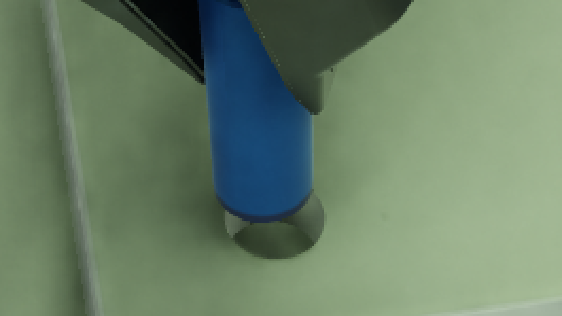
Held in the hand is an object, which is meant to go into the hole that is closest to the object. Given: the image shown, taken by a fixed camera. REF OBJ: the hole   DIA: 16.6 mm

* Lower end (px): (263, 185)
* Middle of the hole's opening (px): (274, 216)
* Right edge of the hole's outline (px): (325, 219)
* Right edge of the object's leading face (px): (313, 186)
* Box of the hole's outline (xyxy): [225, 176, 324, 258]
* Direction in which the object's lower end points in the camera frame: [0.06, 0.62, 0.78]
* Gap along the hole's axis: 0.0115 m
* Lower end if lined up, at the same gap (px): (277, 176)
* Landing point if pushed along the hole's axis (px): (261, 225)

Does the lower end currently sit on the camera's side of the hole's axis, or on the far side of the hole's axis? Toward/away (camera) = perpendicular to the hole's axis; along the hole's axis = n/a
Camera's side

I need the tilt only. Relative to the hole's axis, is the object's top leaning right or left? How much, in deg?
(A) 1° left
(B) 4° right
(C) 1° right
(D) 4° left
D

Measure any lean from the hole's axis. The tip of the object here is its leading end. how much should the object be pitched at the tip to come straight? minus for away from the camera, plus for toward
-3°
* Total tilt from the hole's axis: 5°
